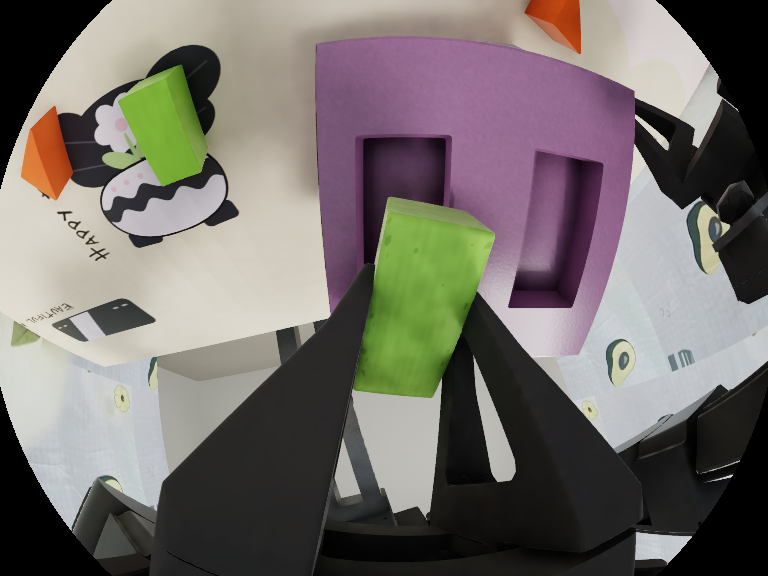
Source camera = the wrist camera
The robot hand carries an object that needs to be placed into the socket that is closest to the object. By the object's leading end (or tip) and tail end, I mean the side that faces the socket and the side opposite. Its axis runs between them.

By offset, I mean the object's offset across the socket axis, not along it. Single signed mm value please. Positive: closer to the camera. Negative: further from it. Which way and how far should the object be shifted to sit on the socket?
20

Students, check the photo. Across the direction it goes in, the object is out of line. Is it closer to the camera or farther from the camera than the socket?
Farther

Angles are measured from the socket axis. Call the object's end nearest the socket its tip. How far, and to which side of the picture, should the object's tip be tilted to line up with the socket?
4° to the right

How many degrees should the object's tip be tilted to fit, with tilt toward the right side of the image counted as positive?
4°

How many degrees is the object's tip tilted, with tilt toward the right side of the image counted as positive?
-4°

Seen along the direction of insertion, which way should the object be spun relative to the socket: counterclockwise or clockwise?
It should be spun counterclockwise.

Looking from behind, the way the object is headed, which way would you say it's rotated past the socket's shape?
Clockwise.

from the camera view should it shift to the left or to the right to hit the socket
to the left

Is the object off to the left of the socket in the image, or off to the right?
It's off to the right.
